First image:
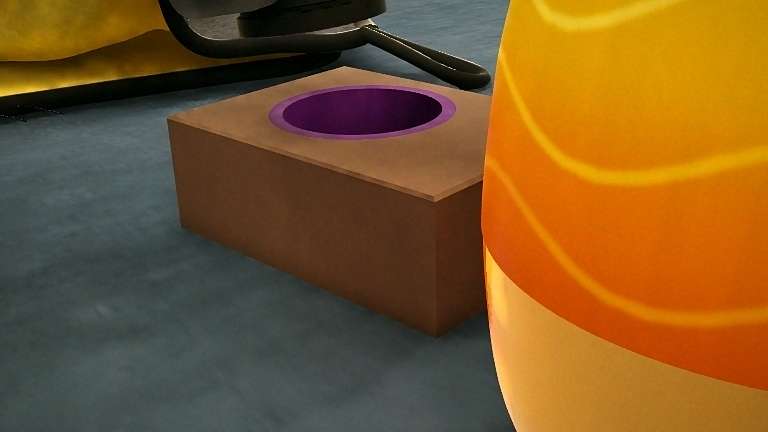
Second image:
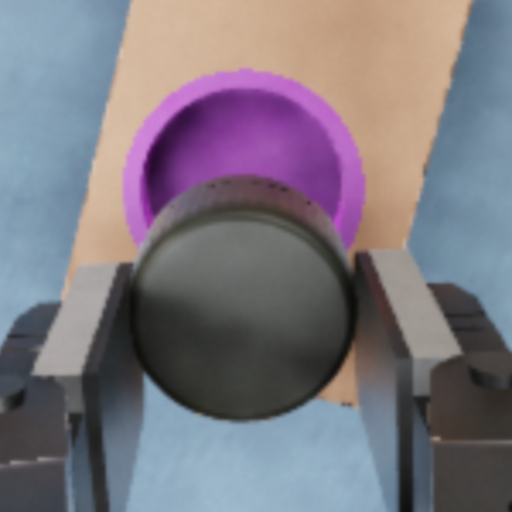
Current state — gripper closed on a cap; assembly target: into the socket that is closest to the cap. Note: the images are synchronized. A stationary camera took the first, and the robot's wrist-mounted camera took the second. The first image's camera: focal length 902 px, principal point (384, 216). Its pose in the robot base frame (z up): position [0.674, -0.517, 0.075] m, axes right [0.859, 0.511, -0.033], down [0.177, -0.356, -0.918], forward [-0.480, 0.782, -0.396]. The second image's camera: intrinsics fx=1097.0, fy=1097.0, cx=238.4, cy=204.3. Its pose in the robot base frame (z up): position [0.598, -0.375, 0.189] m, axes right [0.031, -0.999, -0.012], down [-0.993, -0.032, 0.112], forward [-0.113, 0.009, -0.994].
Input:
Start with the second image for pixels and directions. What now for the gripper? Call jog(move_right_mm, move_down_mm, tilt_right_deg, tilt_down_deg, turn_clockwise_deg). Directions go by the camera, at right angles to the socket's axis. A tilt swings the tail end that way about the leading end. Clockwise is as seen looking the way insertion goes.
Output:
jog(0.0, -10.1, 0, -8, 0)
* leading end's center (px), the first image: (313, 23)
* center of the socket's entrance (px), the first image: (362, 109)
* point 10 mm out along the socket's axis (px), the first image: (360, 59)
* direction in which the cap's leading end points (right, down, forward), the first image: [0.16, 0.93, 0.32]
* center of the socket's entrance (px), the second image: (243, 191)
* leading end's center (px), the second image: (242, 276)
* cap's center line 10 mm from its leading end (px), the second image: (241, 300)
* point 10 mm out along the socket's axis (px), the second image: (242, 198)
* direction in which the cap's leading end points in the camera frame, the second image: [0.02, -0.25, 0.97]
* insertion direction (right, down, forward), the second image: [0.01, -0.11, 0.99]
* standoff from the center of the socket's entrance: 16.1 mm
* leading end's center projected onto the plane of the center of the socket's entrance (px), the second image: (243, 257)
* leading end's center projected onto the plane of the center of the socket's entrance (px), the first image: (318, 104)
